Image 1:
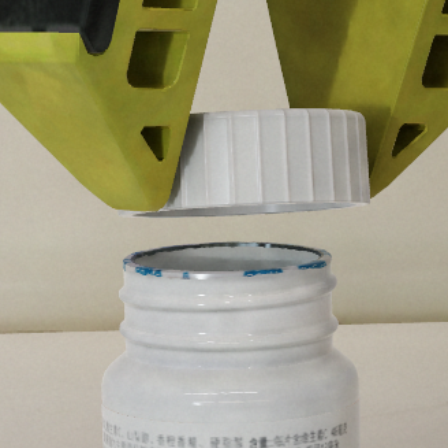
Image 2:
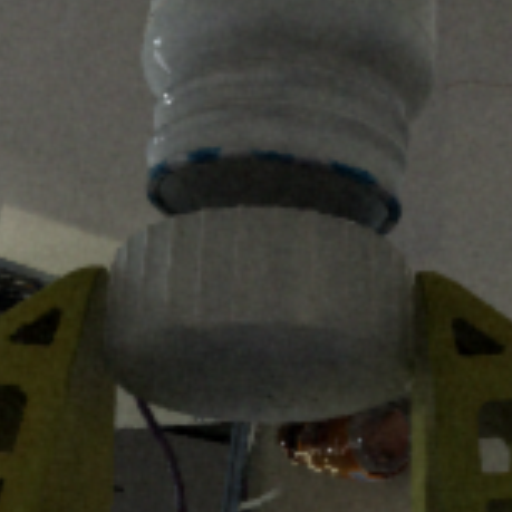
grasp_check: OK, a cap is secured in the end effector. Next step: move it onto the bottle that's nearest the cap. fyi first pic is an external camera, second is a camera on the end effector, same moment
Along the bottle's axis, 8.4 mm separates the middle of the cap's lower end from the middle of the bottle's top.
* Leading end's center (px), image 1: (244, 210)
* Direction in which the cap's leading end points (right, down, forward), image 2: [0.06, -0.76, 0.64]
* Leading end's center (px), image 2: (261, 280)
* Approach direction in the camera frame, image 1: [0.03, 0.99, 0.11]
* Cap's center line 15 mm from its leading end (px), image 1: (239, 120)
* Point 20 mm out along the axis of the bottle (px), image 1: (224, 138)

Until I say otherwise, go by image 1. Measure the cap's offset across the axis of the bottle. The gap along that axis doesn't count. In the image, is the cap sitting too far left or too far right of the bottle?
Right

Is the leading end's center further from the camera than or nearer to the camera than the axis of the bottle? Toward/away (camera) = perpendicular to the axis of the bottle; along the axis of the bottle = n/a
Nearer

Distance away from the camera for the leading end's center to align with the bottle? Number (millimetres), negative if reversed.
+5.1
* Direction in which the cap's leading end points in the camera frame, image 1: [0.05, 1.00, -0.06]
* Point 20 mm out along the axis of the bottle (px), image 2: (254, 351)

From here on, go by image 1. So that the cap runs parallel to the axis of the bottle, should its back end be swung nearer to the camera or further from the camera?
Nearer

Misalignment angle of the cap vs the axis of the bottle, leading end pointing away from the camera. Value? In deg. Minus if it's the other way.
-10
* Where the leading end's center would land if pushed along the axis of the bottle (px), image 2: (267, 224)
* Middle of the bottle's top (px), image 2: (272, 210)
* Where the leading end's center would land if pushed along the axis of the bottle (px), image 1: (245, 260)

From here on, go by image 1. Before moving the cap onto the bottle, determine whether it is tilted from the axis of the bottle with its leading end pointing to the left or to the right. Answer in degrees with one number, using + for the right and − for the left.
+1
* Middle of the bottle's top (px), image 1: (227, 256)
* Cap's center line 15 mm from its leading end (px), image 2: (257, 380)

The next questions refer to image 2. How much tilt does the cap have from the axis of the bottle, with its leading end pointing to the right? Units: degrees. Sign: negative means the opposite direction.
-5

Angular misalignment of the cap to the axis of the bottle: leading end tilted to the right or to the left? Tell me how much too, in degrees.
Left, 5°

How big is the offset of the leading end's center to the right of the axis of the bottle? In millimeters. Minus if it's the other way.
-0.4
